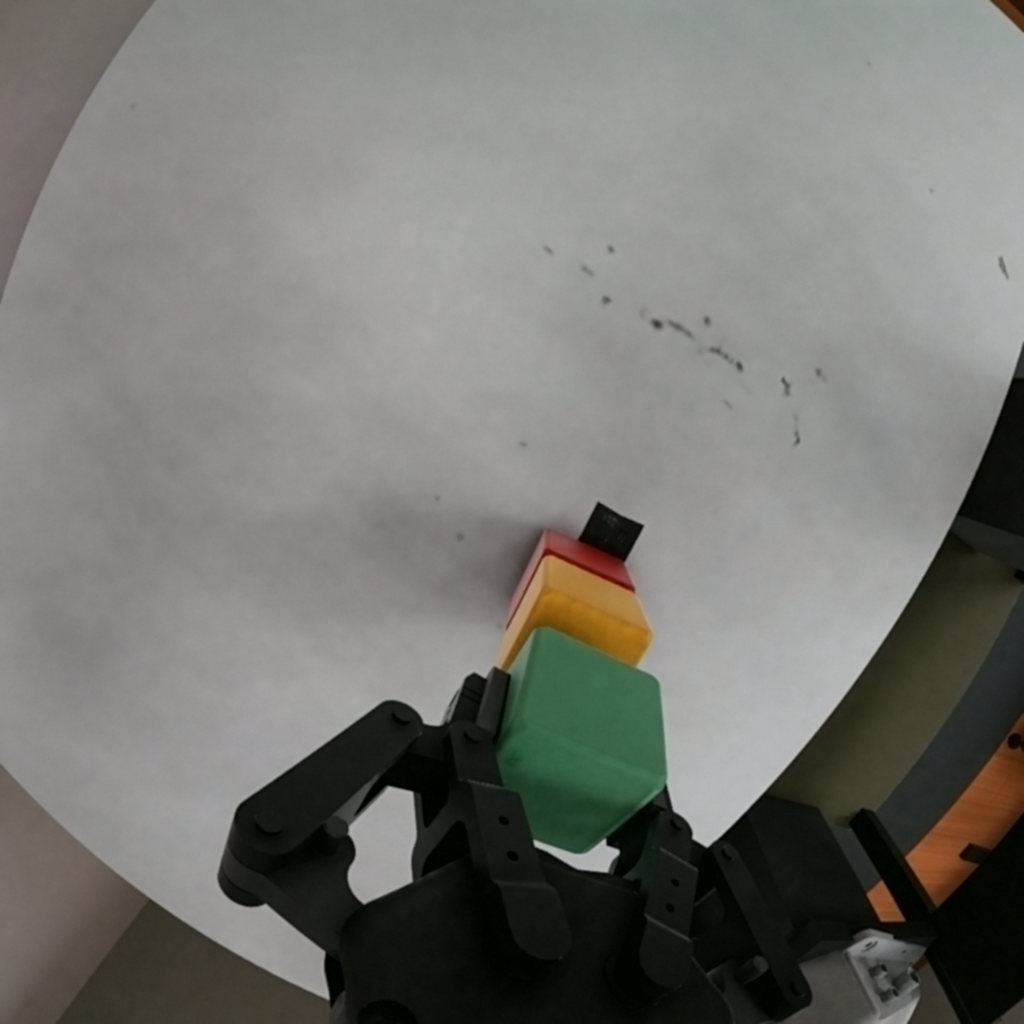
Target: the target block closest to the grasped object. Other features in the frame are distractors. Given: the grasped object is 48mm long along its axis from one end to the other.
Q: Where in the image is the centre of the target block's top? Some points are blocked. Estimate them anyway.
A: (573, 664)
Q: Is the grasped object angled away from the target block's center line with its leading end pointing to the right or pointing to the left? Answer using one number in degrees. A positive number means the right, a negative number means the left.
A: 6
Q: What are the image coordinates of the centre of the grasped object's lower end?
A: (568, 695)
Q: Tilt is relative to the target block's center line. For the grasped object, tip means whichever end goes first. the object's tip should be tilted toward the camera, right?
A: no
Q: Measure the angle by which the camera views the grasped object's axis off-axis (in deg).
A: 42°
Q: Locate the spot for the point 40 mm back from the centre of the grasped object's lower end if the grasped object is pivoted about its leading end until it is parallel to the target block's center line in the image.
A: (570, 765)
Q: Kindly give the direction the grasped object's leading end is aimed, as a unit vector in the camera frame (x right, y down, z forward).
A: [0.17, -0.36, 0.92]
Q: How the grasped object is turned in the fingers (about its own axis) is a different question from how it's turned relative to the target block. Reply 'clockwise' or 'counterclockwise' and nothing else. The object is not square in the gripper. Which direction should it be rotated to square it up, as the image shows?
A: clockwise
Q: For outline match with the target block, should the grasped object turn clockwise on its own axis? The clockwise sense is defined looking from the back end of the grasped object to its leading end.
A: No
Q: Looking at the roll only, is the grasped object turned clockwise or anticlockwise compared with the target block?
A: Clockwise
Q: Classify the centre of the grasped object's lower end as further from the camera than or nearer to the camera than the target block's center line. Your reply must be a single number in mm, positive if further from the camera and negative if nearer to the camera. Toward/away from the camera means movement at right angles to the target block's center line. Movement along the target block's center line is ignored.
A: 2.9
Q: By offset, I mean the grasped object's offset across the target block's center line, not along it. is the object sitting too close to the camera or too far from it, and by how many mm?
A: too far from the camera, 2.9 mm
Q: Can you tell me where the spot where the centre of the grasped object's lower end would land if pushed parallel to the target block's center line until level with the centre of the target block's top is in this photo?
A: (567, 671)
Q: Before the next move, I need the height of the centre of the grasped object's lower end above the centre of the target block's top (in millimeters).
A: 18.3 mm
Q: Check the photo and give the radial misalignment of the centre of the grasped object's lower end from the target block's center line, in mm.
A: 3.6 mm
